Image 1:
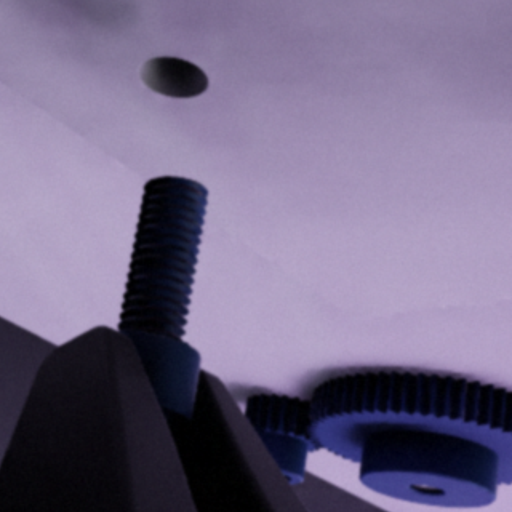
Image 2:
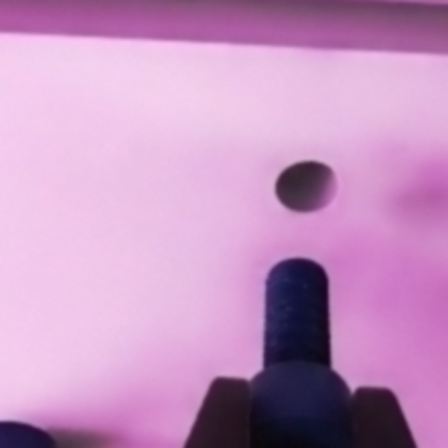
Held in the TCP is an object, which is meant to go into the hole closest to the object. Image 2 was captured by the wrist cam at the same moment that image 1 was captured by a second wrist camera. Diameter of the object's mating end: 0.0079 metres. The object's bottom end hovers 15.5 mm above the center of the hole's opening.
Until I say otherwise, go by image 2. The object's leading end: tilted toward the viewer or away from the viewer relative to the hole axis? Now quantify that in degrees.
Away, 2.3 degrees

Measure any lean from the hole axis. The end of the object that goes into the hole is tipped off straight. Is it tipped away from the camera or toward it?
away

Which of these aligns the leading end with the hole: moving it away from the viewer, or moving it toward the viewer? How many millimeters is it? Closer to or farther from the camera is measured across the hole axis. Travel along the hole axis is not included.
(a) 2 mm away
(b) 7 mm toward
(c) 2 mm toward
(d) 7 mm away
c

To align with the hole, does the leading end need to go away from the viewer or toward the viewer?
Toward

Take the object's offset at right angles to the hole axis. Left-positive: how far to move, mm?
-3 mm

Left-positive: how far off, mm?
3 mm
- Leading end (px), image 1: [176, 189]
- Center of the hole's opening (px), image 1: [172, 78]
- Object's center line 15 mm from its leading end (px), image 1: [155, 306]
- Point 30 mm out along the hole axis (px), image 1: [124, 293]
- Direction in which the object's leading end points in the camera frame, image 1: [0.19, -0.93, 0.31]
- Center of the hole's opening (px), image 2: [307, 187]
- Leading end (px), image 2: [297, 278]
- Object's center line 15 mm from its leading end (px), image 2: [297, 366]
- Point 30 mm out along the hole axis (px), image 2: [326, 350]
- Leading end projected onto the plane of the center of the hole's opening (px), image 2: [289, 201]
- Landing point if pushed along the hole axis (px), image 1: [199, 82]
